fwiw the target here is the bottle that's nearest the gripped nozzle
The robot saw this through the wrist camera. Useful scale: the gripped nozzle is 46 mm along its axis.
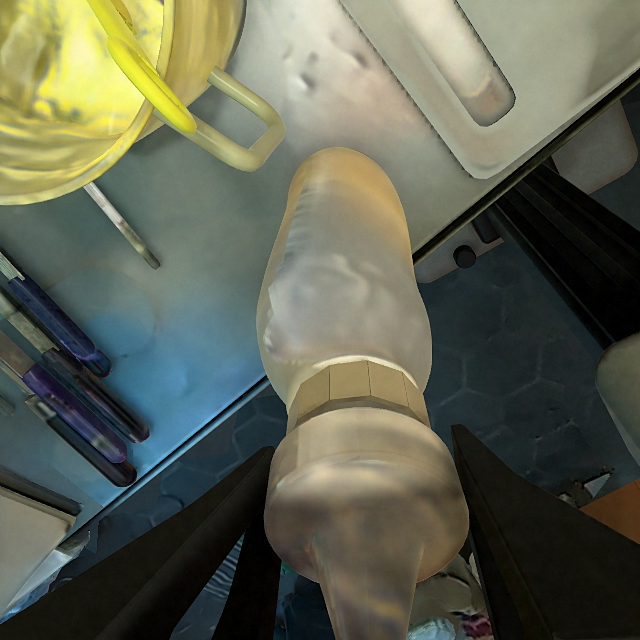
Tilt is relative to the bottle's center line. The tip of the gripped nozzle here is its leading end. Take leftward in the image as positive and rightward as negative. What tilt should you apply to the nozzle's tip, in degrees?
3°
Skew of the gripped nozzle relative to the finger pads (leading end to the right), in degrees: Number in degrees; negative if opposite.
1
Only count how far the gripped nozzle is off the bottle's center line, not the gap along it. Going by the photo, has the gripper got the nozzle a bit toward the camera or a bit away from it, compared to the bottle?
A bit toward the camera, 4.0 mm.
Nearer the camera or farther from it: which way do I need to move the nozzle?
Farther from it.
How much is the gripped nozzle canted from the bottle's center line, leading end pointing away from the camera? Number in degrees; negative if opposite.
1
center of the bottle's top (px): (359, 453)
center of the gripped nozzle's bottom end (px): (361, 472)
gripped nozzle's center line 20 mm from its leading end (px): (359, 547)
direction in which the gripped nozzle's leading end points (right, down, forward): [0.08, -0.51, 0.86]
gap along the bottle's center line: 10.1 mm
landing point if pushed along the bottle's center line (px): (359, 442)
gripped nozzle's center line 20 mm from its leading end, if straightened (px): (365, 548)
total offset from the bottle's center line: 4.0 mm
